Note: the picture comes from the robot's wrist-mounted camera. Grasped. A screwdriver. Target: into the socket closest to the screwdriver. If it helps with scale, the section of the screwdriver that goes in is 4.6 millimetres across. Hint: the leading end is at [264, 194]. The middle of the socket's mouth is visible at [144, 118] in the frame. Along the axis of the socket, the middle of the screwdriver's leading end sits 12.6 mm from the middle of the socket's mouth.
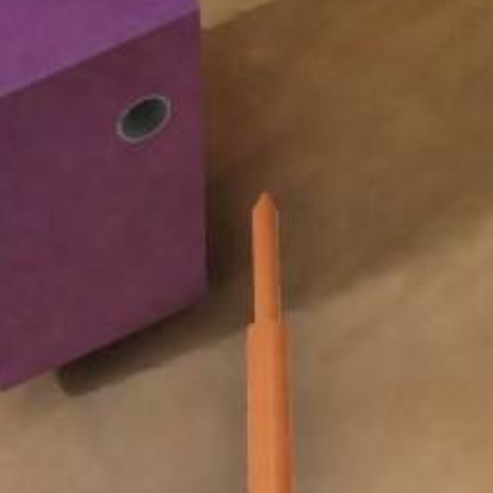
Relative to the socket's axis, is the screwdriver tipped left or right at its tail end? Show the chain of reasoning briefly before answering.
Leading end at [264, 194]
20 mm back along its center line: [268, 376]
If it were straight, that would be at [350, 355]
The difference has a component of 81.8 px left
At about 9.81 px/mm, that's 81.8 / 9.81 = 8.3 mm
Its tail end leans asin(8.3 / 20) = 25° that way, so its leading end points right
Answer: left
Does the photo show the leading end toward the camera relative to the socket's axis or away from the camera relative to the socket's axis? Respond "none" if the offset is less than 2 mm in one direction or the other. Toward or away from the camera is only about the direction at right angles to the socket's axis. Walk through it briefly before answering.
Leading end at [264, 194], socket at [144, 118]
Gap along the axis ≈ 12.6 mm
Pushed straight in, it lands at [212, 96]
Its miss has a component of 19.6 px away from the camera
Scale that way ≈ 5.77 px/mm
Offset = 19.6 / 5.77 = 3.4 mm
Answer: away
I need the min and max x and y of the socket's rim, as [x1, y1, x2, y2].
[120, 97, 168, 139]
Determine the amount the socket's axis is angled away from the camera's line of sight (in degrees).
57°
